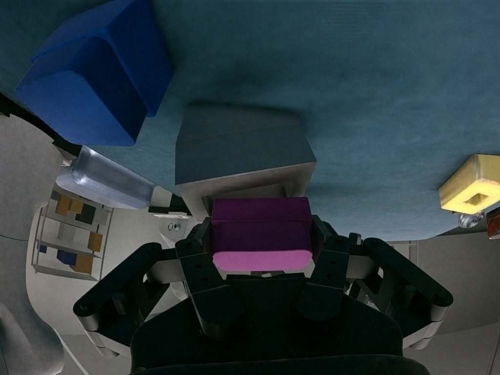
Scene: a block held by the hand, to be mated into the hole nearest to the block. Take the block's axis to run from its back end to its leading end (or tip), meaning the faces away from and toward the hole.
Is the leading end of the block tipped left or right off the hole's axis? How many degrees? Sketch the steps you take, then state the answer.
Leading end at (261, 212)
30 mm back along its center line: (262, 249)
If it were straight, that would be at (270, 252)
The difference has a component of 7.7 px left
At about 1.57 px/mm, that's 7.7 / 1.57 = 4.9 mm
Its back end leans asin(4.9 / 30) = 9° that way, so its leading end points right
So: Right, 9 degrees
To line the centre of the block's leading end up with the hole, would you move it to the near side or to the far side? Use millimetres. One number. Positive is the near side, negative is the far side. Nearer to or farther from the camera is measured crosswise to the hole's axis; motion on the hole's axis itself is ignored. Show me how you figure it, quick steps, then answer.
Leading end at (261, 212), hole at (248, 200)
Gap along the axis ≈ 10.4 mm
Pushed straight in, it lands at (258, 199)
Its miss has a component of 1.4 px to the far side
Scale that way ≈ 0.63 px/mm
Offset = 1.4 / 0.63 = 2.2 mm
So: +2.2
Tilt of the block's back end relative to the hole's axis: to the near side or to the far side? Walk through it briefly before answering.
If it were straight, the block would be seen about 66° from end-on
It's seen about 51° from end-on
Its back end leans 66 - 51 = 15° to the near side, so its leading end points to the far side
So: Near side
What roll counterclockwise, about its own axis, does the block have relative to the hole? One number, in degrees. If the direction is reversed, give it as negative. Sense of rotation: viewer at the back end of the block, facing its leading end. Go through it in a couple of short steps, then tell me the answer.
Across its leading end, its midline runs from (217, 212) to (304, 211)
Matched to the hole, that would run from (217, 212) to (304, 211)
So it's rolled about 0°
So: 0
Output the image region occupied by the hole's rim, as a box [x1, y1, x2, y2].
[200, 180, 294, 216]
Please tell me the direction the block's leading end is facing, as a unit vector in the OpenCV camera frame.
[0.01, -0.71, 0.71]
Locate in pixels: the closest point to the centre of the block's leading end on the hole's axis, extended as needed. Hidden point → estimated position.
(251, 213)
